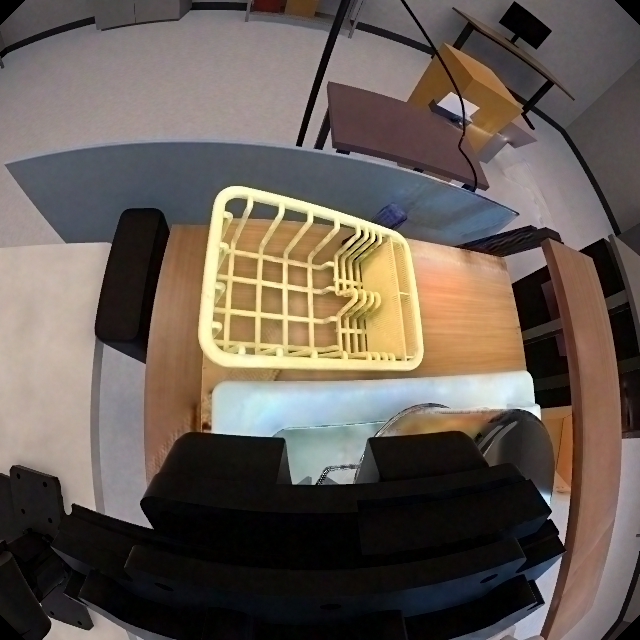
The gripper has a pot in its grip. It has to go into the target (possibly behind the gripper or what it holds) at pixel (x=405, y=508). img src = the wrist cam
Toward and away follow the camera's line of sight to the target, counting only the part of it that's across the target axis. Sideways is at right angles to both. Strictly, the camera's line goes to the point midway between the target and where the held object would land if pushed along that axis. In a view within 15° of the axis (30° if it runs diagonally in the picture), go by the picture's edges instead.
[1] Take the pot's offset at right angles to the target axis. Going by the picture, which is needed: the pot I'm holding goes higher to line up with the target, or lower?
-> lower

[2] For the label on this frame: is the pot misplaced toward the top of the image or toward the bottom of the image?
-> Top

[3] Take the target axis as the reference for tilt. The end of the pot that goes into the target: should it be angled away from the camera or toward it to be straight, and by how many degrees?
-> Away from the camera, 7°

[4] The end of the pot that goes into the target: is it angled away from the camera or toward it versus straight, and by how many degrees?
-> Toward the camera, 7°

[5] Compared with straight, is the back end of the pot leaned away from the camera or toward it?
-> Away from the camera
